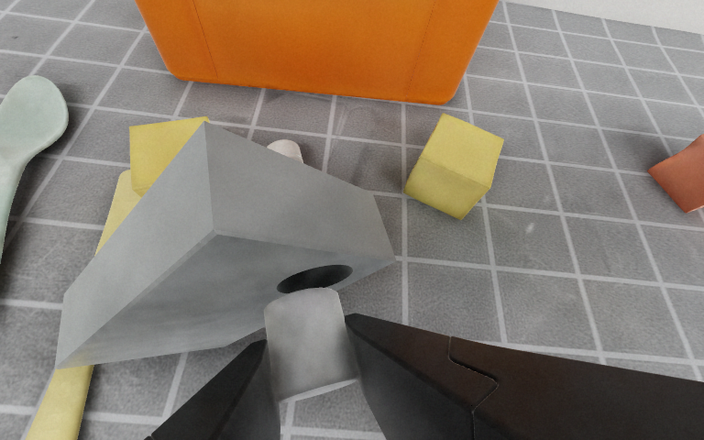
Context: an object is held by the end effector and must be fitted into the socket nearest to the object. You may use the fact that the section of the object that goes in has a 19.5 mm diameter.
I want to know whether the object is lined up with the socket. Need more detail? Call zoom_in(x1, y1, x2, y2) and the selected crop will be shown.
zoom_in(220, 240, 410, 430)
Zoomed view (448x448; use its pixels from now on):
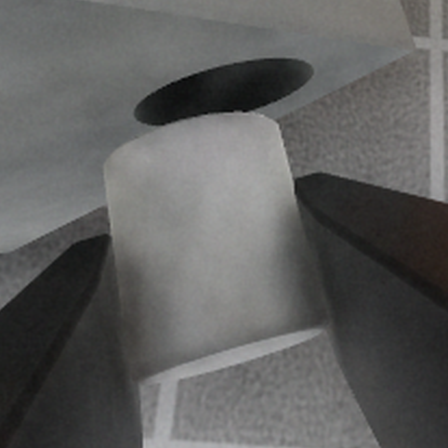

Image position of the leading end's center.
x=193, y=148

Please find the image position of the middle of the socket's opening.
x=225, y=94

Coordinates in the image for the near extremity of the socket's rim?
x=222, y=65

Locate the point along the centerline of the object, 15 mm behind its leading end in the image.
x=219, y=291

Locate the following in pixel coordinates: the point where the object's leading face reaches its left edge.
x=103, y=170

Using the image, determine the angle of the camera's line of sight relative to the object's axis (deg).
71

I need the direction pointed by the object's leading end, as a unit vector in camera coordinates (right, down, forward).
[-0.26, -0.82, 0.51]

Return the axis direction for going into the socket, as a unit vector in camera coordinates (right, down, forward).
[-0.26, -0.87, 0.42]

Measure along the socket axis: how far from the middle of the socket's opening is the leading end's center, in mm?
5.1 mm

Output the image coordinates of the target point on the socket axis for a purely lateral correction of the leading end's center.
x=235, y=137

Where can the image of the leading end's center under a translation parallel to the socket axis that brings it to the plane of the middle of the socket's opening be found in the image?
x=184, y=104

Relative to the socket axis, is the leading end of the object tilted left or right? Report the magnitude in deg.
1 degree right

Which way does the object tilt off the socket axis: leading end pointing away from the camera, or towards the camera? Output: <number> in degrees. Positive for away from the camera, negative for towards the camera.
6

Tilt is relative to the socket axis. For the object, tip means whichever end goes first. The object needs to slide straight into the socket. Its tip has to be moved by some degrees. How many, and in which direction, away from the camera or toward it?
6 degrees, toward the camera.
